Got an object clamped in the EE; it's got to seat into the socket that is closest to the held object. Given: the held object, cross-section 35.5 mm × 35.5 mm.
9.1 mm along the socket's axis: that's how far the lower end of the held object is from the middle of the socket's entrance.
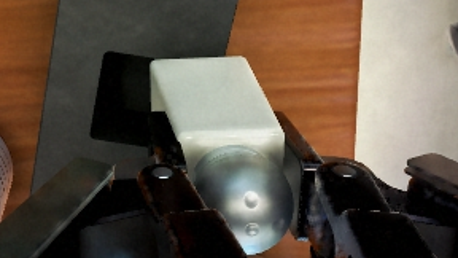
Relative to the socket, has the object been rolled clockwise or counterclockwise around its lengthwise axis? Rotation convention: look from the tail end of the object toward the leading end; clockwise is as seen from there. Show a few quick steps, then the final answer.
Across its leading end, its midline runs from (150, 103) to (245, 100)
Matched to the socket, that would run from (151, 94) to (243, 109)
So it's rolled about 12° counterclockwise
Answer: counterclockwise

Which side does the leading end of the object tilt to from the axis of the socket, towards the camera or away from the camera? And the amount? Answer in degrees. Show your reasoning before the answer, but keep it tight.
Leading end at (197, 101)
50 mm back along its center line: (226, 168)
If it were straight, that would be at (228, 170)
The difference has a component of 3.1 px towards the camera
At about 3.09 px/mm, that's 3.1 / 3.09 = 1.0 mm
Its tail end leans asin(1.0 / 50) = 1° that way, so its leading end points away from the camera
Answer: 1 degree away

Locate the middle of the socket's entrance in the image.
(143, 102)

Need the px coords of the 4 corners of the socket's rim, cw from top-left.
(104, 50), (200, 65), (180, 152), (88, 138)

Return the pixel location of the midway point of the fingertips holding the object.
(214, 139)

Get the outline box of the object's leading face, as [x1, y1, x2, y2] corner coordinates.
[149, 55, 245, 146]

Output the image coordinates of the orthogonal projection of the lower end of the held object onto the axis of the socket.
(145, 112)

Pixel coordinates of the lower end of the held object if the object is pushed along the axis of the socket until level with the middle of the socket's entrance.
(193, 92)
